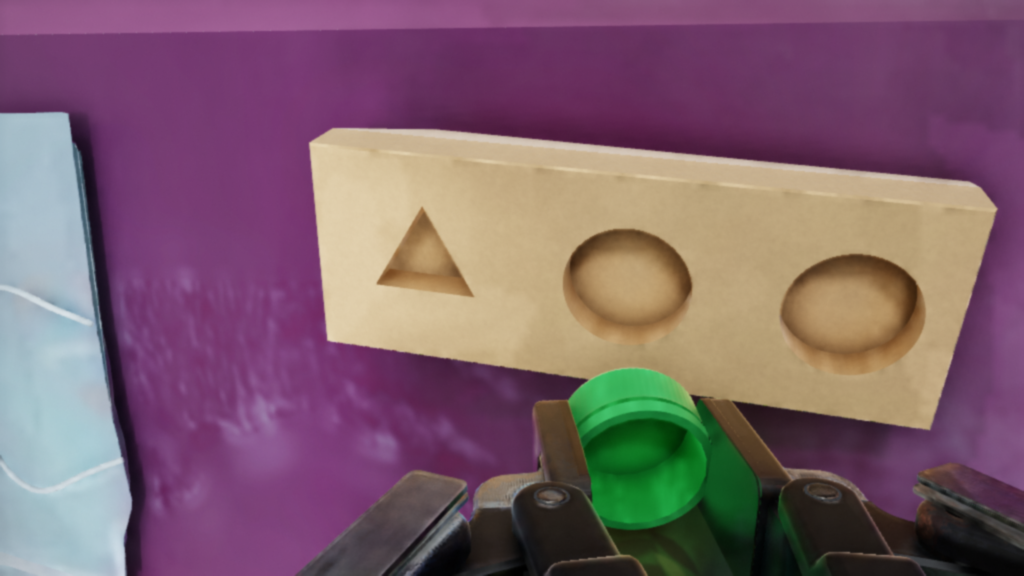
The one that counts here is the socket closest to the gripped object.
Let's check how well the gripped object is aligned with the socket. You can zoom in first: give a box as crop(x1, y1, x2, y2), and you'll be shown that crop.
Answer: crop(440, 160, 820, 540)
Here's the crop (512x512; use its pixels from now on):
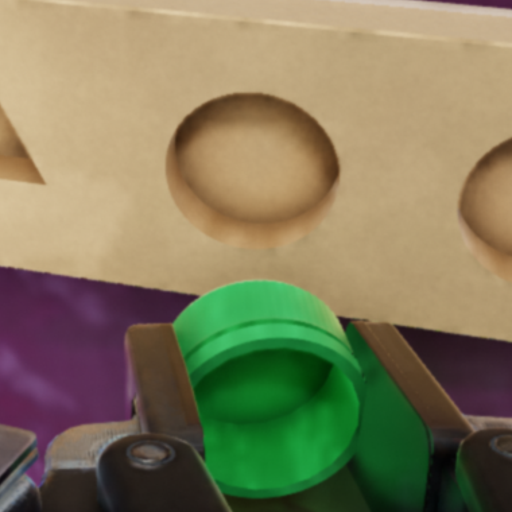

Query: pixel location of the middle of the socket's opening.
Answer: (250, 173)

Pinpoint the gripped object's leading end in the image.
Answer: (249, 351)

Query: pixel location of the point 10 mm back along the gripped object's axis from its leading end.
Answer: (261, 392)

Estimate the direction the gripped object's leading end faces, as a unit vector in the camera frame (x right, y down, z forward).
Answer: [-0.05, -0.47, 0.88]

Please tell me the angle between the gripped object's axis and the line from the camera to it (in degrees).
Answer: 38

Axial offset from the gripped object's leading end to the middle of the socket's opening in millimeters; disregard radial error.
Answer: 33.2 mm

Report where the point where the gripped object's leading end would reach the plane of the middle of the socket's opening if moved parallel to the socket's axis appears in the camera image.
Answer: (271, 247)

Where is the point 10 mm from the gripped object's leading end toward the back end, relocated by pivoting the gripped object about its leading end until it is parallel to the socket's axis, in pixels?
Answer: (242, 390)

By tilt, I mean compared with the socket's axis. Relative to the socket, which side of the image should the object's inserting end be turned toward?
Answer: Right

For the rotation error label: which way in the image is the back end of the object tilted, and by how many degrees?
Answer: Right, 17°

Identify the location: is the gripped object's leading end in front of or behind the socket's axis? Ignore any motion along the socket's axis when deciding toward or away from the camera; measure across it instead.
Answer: behind

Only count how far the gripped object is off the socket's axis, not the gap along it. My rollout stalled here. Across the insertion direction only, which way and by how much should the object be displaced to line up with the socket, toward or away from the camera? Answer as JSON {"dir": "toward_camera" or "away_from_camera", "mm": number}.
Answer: {"dir": "toward_camera", "mm": 13.8}
